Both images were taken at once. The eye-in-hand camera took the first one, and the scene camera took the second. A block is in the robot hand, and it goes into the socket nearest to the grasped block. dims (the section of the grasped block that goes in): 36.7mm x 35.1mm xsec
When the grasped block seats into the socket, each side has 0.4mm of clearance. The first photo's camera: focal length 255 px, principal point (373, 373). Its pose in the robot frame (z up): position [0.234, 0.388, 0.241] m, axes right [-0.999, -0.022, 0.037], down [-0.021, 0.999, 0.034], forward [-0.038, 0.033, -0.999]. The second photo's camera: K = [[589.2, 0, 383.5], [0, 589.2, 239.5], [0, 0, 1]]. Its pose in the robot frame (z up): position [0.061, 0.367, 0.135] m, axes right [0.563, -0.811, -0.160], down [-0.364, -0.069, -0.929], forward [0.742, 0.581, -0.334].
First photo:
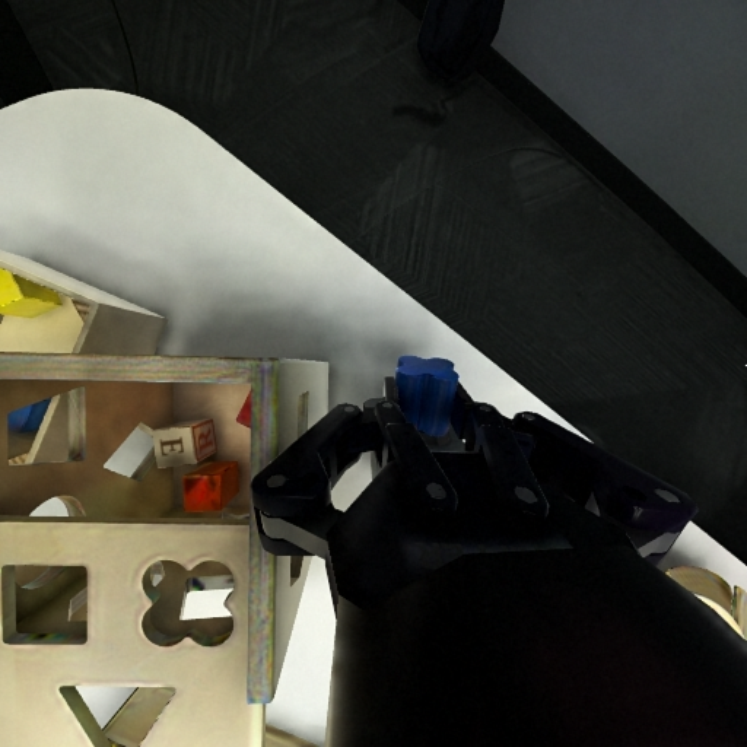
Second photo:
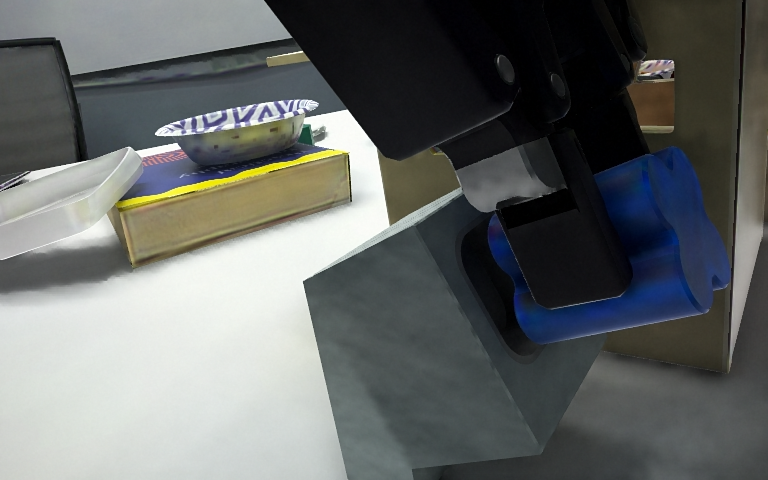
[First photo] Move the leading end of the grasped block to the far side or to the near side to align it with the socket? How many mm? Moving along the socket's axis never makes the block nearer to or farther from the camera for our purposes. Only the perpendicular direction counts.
0 mm
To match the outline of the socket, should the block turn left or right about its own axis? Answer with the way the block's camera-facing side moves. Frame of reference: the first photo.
right
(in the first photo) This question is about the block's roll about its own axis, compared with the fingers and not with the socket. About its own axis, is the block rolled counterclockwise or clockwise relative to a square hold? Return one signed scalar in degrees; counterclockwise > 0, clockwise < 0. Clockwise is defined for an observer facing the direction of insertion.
-7.4
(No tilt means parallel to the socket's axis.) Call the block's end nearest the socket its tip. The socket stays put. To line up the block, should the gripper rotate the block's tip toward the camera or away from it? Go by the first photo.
Rotate the tip 3.6° away from the camera.
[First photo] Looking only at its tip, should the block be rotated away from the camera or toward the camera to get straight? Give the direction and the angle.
Away from the camera, 3.6°
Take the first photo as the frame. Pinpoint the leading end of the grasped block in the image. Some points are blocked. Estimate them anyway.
(419, 419)
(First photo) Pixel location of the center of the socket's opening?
(417, 427)
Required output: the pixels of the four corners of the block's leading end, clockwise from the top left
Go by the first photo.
(394, 404), (443, 409), (449, 438), (390, 432)
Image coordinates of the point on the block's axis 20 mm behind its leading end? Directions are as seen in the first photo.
(422, 393)
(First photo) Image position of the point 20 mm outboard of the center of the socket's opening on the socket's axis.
(421, 403)
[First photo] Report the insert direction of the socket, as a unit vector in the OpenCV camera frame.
[-0.04, 0.89, 0.46]
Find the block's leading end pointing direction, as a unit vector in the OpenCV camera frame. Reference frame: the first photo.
[-0.04, 0.91, 0.40]
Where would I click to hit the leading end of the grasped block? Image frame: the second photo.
(535, 268)
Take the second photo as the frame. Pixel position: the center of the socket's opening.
(515, 277)
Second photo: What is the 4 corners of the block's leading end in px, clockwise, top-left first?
(476, 220), (541, 196), (585, 310), (528, 355)
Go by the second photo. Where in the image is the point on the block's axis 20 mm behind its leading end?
(607, 248)
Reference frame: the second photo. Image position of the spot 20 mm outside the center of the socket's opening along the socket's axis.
(580, 253)
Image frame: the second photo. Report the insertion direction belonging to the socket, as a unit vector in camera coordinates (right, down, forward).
[-0.66, 0.34, 0.67]
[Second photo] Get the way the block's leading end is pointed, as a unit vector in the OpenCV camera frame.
[-0.69, 0.28, 0.67]
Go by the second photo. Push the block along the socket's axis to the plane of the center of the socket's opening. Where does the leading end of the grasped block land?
(515, 276)
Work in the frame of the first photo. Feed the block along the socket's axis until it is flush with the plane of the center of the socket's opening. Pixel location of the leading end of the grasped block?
(417, 427)
